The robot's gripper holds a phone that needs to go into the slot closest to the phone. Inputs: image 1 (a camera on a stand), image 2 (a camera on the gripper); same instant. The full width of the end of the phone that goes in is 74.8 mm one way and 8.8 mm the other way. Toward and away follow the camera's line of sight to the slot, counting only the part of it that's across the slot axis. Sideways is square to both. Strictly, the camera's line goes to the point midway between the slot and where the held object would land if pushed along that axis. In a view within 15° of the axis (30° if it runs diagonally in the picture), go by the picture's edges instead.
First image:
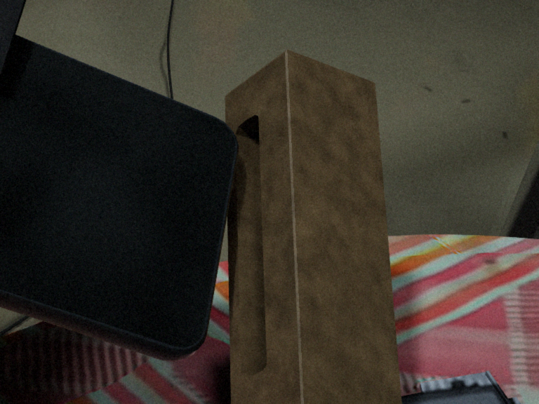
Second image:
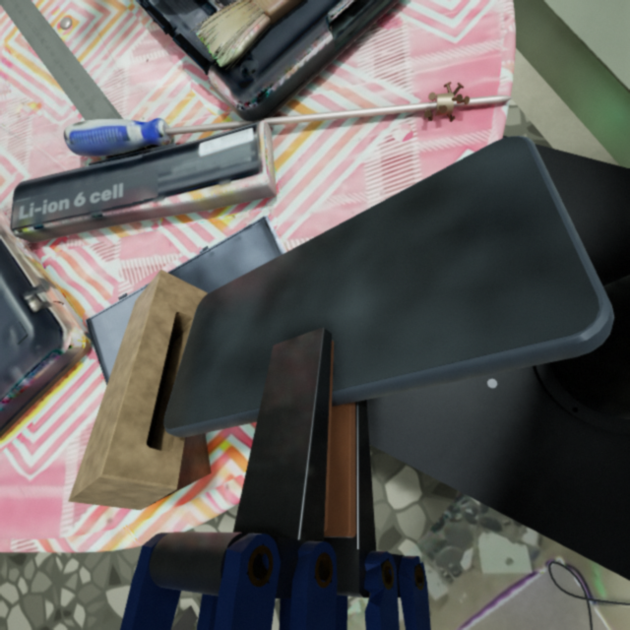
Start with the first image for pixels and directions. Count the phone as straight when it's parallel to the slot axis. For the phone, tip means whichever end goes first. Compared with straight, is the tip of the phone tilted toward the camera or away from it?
The tip is tilted 13° toward the camera.
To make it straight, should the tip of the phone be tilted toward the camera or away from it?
The tip should be tilted 13° away from the camera.
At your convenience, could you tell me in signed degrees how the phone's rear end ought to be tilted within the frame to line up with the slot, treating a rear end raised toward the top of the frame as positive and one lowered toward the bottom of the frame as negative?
-6°
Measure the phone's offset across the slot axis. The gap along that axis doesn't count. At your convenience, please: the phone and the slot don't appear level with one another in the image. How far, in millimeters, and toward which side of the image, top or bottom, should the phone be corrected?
Toward the top, 3 mm
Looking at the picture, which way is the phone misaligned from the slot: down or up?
Down
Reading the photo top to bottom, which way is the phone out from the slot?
Toward the bottom
